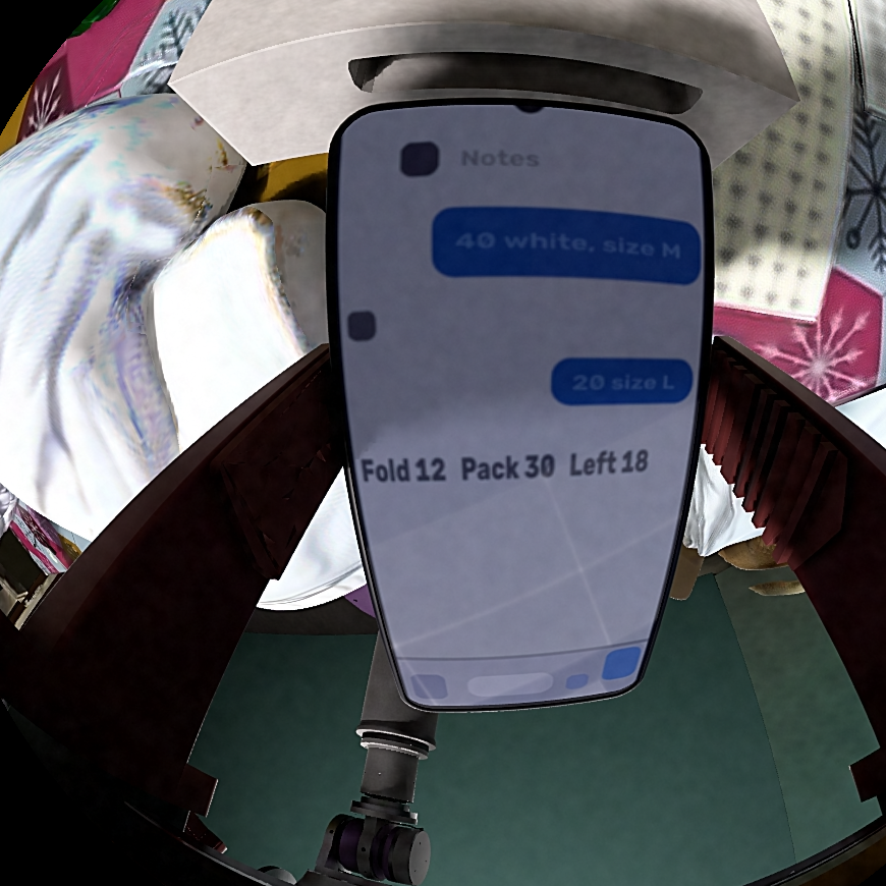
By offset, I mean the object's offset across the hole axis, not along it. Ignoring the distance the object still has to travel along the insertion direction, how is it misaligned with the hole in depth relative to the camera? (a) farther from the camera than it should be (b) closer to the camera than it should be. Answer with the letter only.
b
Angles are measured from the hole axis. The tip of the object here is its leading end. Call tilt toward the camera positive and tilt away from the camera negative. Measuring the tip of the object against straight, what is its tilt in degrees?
+11°
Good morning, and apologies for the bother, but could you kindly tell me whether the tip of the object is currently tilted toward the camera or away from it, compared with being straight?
Toward
